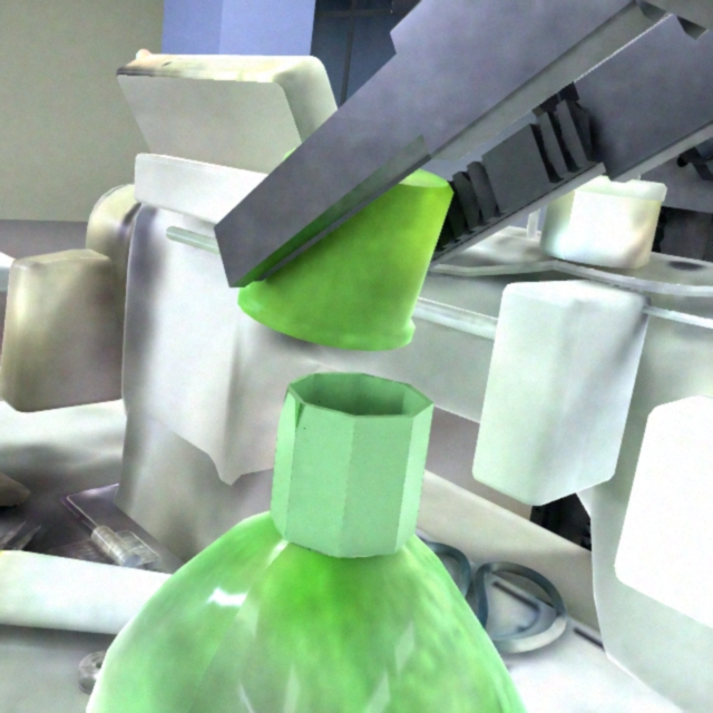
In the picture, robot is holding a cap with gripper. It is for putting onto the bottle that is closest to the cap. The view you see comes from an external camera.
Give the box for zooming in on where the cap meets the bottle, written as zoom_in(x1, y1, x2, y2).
zoom_in(90, 110, 510, 530)
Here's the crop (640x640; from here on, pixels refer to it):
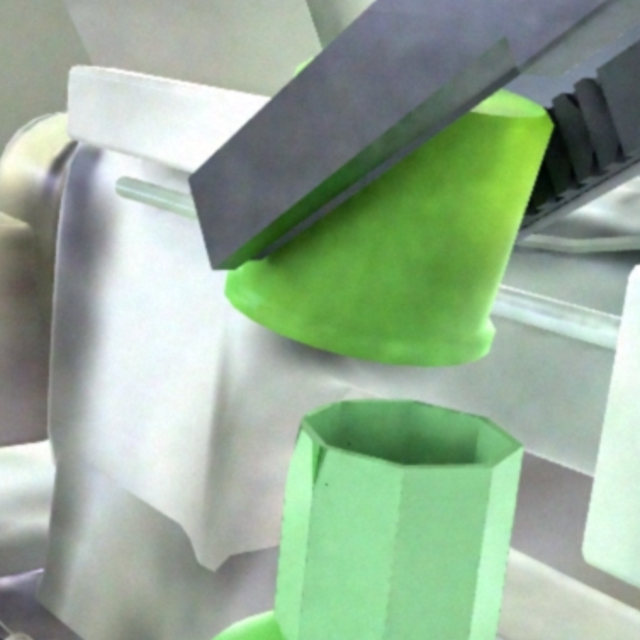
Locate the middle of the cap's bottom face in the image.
[357, 319]
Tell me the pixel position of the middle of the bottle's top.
[408, 430]
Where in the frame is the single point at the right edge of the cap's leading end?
[489, 348]
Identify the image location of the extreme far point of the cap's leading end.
[366, 280]
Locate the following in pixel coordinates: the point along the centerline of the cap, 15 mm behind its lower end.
[380, 215]
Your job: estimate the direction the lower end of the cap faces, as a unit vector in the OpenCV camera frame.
[-0.22, 0.91, 0.36]
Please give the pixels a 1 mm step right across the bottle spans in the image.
7.5
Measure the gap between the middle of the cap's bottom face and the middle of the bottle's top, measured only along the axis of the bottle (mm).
12.2
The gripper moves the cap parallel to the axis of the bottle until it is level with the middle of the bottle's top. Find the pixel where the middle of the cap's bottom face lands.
[347, 404]
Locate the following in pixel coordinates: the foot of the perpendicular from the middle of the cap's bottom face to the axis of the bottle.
[419, 341]
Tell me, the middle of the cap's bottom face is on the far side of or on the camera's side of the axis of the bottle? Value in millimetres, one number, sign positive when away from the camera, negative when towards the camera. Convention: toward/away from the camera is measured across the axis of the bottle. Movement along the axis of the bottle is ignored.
8.6
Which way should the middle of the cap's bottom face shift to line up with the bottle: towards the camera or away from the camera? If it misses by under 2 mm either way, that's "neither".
towards
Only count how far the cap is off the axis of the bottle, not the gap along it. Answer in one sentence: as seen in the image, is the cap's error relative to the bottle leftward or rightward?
Its error is leftward.
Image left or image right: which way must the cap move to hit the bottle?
Image right
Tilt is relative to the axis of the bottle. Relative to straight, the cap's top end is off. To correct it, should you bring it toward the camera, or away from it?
away
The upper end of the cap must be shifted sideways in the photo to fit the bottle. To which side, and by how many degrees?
Left, 5.7°
